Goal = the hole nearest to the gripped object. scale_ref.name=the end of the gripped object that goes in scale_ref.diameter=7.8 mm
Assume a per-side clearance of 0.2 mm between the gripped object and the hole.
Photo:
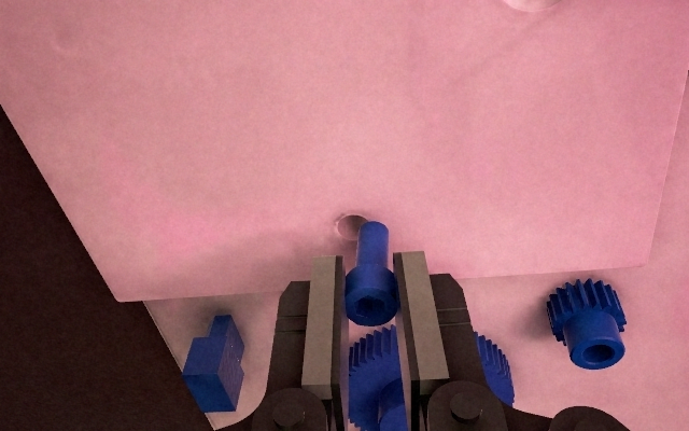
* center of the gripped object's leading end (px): [373, 232]
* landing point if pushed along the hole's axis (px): [373, 228]
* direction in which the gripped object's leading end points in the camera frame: [0.07, -0.60, 0.80]
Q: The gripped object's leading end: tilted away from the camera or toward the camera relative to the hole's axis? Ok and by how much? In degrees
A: away, 3 degrees
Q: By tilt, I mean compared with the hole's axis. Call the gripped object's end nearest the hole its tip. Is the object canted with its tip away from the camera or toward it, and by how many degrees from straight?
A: Tip away from the camera, 3°
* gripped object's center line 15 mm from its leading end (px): [371, 271]
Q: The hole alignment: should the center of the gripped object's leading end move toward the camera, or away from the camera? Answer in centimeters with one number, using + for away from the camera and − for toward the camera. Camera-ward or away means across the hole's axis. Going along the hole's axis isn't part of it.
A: 0.03
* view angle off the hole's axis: 41 degrees
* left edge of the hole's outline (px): [337, 227]
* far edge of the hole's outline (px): [353, 240]
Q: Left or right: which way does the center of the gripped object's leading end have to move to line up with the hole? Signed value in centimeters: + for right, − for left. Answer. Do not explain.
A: -0.50
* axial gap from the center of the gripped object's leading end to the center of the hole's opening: 0.14 cm
